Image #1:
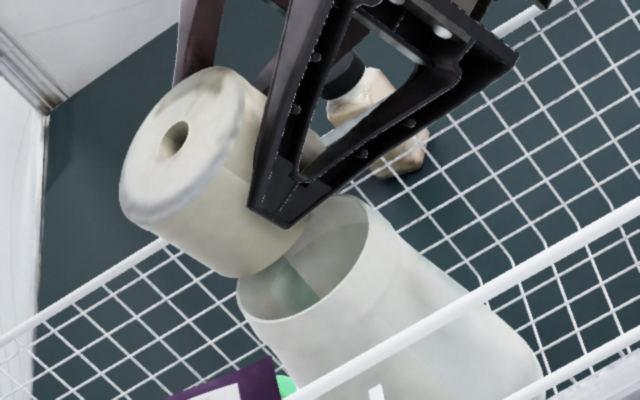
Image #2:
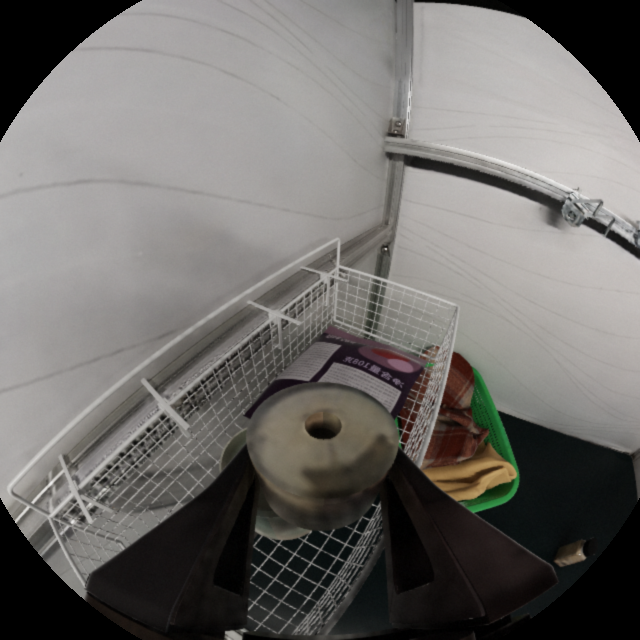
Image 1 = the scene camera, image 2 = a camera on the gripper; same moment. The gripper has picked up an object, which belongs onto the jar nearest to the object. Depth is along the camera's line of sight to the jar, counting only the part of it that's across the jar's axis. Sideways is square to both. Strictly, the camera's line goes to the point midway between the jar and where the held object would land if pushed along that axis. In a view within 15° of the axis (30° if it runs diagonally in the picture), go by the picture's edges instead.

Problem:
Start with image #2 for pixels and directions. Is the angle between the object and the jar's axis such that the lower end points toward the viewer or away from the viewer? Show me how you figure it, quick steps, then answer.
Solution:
Lower end at x=320, y=477
30 mm back along its center line: x=322, y=436
If it were straight, that would be at x=323, y=451
The difference has a component of 15.7 px away from the viewer
At about 2.67 px/mm, that's 15.7 / 2.67 = 5.9 mm
Its upper end leans asin(5.9 / 30) = 11° that way, so its lower end points toward the viewer
Final answer: Toward
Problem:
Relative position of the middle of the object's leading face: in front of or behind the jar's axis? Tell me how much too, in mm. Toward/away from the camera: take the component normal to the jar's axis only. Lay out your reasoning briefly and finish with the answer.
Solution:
Image #2: lower end at x=320, y=477, jar at x=266, y=464
Image #1: lower end at x=264, y=201, jar at x=302, y=256
Let g be the gap along the axis, d the offset away from image #2's camera, and s the offset to the right in image #2
s ≈ 22.2 mm
In image #2 it looks -14.7 mm out along the axis: 0.37 g + 0.9 d - 0.22 s = -14.7
In image #1 it looks 19.2 mm out along the axis: 0.83 g - 0.23 d + 0.51 s = 19.2
Solving: g = 5.8 mm, d = -13.3 mm
Final answer: In front, 13.3 mm
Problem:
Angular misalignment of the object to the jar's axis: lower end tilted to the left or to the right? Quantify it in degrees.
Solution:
Left, 3 deg
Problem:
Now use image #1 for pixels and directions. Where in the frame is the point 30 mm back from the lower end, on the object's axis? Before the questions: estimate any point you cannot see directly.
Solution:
x=190, y=150
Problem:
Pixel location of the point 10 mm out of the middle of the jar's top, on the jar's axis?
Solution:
x=281, y=234
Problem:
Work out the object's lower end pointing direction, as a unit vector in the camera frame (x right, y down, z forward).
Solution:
[0.67, 0.47, 0.57]
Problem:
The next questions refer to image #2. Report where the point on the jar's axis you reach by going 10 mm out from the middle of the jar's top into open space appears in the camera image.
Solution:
x=263, y=456
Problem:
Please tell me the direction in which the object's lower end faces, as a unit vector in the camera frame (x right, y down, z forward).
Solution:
[-0.02, 0.90, 0.43]
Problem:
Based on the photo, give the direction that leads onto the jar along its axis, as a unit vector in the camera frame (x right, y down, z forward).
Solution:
[-0.03, 0.80, 0.61]
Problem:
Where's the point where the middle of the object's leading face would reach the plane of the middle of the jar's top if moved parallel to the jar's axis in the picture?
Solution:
x=320, y=481
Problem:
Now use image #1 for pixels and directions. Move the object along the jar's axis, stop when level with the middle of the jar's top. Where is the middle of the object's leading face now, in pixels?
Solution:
x=276, y=213
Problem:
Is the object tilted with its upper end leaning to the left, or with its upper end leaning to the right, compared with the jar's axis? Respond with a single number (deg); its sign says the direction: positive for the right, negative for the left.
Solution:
-11
